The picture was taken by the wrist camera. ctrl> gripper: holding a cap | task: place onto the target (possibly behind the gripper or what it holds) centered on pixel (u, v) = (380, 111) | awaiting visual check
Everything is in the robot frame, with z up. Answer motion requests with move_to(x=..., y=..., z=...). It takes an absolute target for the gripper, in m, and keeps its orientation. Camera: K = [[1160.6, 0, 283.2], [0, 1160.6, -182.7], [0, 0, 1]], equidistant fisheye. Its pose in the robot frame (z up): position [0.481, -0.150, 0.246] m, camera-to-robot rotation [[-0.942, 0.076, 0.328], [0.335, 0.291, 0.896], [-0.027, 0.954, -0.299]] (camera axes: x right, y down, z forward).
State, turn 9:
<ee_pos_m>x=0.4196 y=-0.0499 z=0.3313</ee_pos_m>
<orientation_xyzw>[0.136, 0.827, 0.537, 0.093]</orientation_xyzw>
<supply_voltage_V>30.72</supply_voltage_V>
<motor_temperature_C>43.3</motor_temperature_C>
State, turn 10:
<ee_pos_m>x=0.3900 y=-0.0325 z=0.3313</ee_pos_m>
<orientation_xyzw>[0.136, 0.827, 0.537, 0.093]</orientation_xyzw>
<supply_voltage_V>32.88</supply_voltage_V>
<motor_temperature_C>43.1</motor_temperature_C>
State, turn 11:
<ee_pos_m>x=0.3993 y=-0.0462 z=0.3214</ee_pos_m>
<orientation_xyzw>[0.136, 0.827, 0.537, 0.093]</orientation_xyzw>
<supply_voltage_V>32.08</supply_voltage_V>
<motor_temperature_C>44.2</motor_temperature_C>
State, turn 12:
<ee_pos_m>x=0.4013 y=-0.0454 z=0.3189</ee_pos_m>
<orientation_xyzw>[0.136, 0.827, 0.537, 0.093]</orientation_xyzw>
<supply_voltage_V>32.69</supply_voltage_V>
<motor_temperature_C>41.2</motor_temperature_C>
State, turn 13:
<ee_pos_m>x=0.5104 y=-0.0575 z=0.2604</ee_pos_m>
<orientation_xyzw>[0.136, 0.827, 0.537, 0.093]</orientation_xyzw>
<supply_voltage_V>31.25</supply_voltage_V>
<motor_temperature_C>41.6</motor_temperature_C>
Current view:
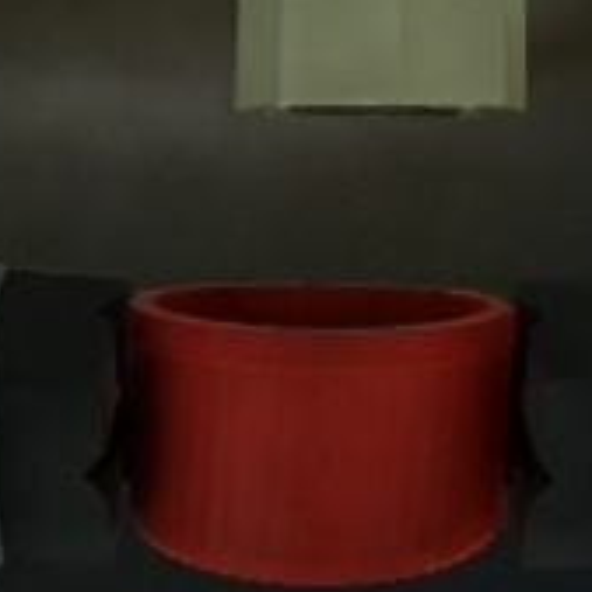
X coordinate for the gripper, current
0.5104 m
